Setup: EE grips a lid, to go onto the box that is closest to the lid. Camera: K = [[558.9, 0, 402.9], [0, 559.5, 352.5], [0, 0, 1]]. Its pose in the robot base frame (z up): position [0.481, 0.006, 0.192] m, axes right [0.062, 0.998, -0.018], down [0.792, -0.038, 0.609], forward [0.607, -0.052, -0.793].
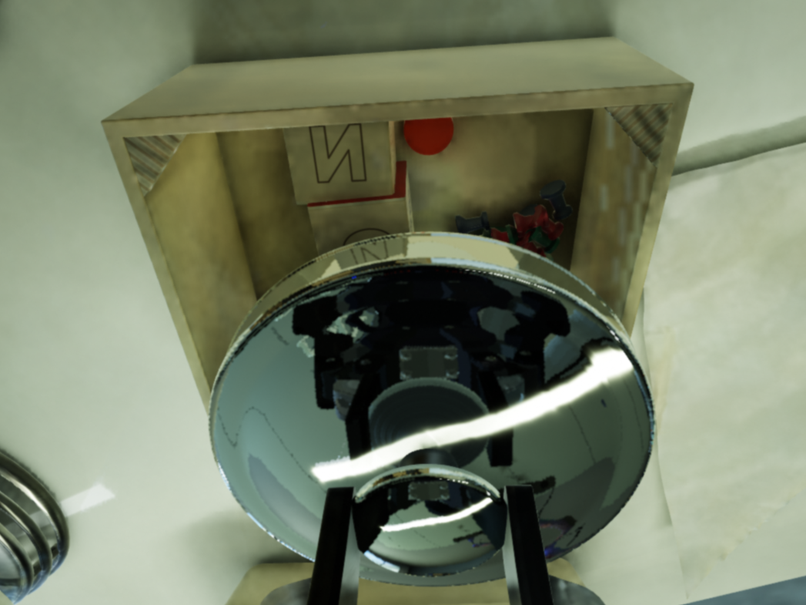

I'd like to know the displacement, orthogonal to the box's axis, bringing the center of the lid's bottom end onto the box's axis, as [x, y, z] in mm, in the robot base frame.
[-28.8, -5.7, 0.0]
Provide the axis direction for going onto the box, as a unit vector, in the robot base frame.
[0.00, 0.00, -1.00]
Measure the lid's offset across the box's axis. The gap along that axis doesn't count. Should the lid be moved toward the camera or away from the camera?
toward the camera
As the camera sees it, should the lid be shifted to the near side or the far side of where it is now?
the near side
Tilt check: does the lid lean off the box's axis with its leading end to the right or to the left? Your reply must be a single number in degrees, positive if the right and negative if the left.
1
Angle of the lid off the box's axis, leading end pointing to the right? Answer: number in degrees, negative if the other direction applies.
1
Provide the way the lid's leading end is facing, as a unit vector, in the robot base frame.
[0.06, 0.01, -1.00]
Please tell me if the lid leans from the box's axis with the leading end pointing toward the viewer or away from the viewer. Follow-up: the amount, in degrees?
away, 3°
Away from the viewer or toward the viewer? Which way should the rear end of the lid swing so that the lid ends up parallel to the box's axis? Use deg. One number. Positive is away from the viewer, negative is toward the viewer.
3
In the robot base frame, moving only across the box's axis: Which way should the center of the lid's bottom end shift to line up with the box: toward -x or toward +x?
-x
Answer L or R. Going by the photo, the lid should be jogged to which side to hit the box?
L
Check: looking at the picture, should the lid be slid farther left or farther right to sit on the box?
Farther left
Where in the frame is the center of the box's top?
(404, 343)
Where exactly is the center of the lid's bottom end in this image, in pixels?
(428, 424)
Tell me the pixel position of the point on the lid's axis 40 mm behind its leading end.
(428, 529)
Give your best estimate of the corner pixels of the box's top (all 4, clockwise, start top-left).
(91, 119), (696, 81), (601, 485), (235, 494)
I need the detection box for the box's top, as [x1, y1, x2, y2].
[91, 81, 696, 494]
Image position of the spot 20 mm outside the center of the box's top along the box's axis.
(403, 389)
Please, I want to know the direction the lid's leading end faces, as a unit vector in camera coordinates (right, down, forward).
[0.04, -0.56, 0.82]
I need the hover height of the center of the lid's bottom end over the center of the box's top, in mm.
4.1 mm
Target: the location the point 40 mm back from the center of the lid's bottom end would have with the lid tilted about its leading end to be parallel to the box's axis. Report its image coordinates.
(430, 535)
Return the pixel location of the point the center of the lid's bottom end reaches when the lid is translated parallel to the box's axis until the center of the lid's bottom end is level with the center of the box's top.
(427, 415)
